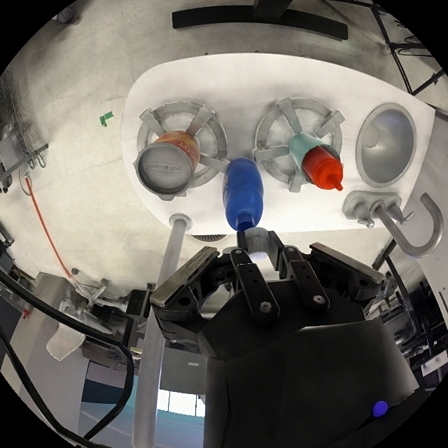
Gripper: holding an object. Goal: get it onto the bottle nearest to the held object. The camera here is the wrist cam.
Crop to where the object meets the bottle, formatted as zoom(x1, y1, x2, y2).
zoom(210, 170, 310, 270)
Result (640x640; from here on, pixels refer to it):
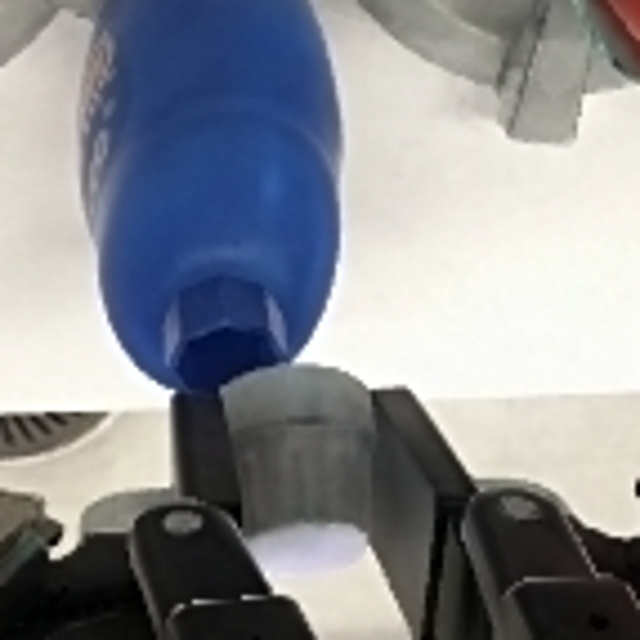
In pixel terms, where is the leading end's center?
(289, 407)
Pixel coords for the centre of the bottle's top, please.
(227, 366)
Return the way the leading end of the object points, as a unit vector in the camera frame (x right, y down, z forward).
[-0.01, -0.83, 0.56]
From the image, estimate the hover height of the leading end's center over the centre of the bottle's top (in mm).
13.9 mm
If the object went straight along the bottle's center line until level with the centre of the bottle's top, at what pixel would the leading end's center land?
(281, 344)
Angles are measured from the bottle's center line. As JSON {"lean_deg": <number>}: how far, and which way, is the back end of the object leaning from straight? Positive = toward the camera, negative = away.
{"lean_deg": -15}
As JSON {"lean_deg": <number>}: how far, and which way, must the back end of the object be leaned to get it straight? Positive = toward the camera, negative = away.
{"lean_deg": 15}
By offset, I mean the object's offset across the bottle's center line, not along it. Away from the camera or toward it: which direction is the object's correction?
Away from the camera.
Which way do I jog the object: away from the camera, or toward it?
away
